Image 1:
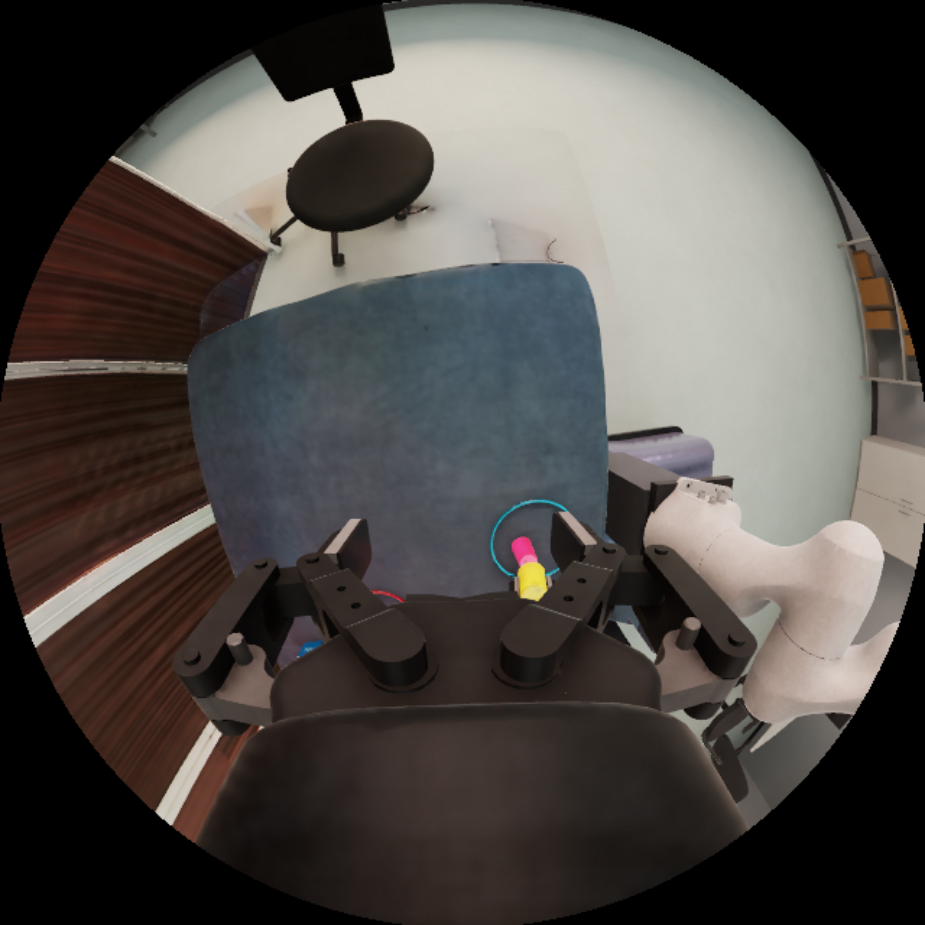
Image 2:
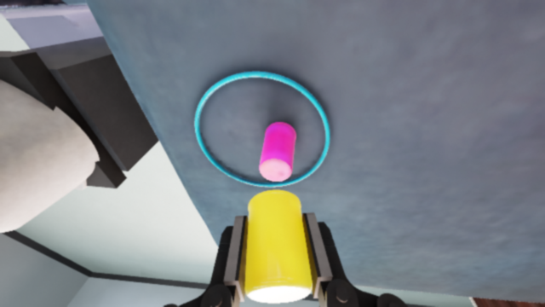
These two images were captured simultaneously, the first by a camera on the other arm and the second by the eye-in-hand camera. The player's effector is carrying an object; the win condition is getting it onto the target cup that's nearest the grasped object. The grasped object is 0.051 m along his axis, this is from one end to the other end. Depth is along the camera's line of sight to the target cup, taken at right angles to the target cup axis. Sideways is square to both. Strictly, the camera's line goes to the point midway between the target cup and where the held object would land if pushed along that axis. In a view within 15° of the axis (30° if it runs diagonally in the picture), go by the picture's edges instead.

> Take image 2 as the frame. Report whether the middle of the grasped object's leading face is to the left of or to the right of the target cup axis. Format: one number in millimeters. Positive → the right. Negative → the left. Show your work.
Leading end at [274, 206], target cup at [275, 171]
Gap along the axis ≈ 33.1 mm
Pushed straight on, it lands at [278, 173]
Its miss has a component of 3.6 px to the right
Scale that way ≈ 1.18 px/mm
Offset = 3.6 / 1.18 = 3.1 mm
Final answer: 3.1
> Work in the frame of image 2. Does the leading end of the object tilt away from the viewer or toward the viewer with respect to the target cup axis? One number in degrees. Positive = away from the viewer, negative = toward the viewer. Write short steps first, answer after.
If it were straight, the object would be seen about 56° from end-on
It's seen about 55° from end-on
Its rear end leans 56 - 55 = 1° toward the viewer, so its leading end points away from the viewer
Final answer: 1
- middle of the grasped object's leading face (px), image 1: [531, 573]
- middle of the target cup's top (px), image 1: [528, 562]
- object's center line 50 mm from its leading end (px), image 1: [533, 594]
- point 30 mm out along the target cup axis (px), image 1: [532, 573]
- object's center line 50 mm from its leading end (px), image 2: [278, 291]
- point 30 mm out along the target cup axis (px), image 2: [271, 200]
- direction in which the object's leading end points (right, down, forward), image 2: [-0.04, -0.63, 0.77]
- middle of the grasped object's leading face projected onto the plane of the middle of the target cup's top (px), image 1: [526, 561]
